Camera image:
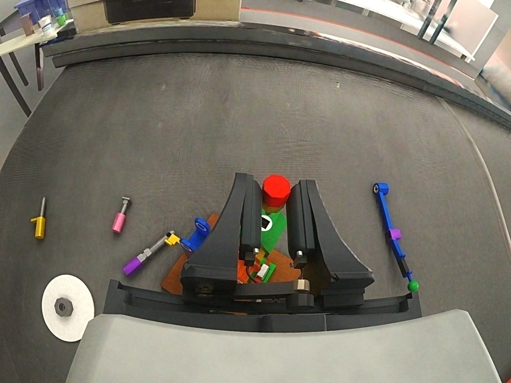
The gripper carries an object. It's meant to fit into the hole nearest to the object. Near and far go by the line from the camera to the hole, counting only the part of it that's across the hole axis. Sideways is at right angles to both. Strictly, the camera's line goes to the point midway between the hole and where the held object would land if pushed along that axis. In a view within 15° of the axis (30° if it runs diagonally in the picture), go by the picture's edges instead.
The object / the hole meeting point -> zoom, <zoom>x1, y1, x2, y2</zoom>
<zoom>220, 170, 320, 270</zoom>
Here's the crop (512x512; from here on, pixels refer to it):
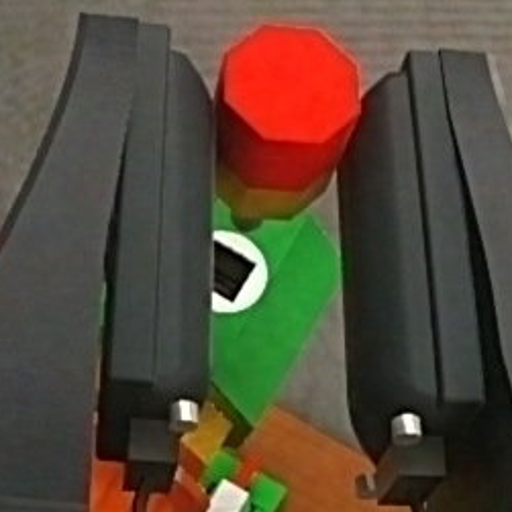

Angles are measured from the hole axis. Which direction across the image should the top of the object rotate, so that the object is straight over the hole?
Right

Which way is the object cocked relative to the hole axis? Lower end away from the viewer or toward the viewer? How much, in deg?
toward, 1°

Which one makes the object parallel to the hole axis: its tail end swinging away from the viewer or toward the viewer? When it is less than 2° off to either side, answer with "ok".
ok

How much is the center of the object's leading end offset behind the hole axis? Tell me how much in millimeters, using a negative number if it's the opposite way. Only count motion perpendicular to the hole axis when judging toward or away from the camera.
2.8

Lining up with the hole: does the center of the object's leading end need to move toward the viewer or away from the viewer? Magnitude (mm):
toward, 2.8 mm
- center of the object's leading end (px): (244, 221)
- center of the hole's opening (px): (224, 271)
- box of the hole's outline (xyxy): [193, 242, 254, 300]
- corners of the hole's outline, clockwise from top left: (216, 242), (254, 265), (232, 300), (193, 277)
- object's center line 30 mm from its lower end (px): (282, 112)
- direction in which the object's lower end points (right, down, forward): [-0.11, 0.51, 0.85]
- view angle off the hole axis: 24°
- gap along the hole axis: 12.5 mm
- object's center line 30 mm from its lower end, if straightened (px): (286, 119)
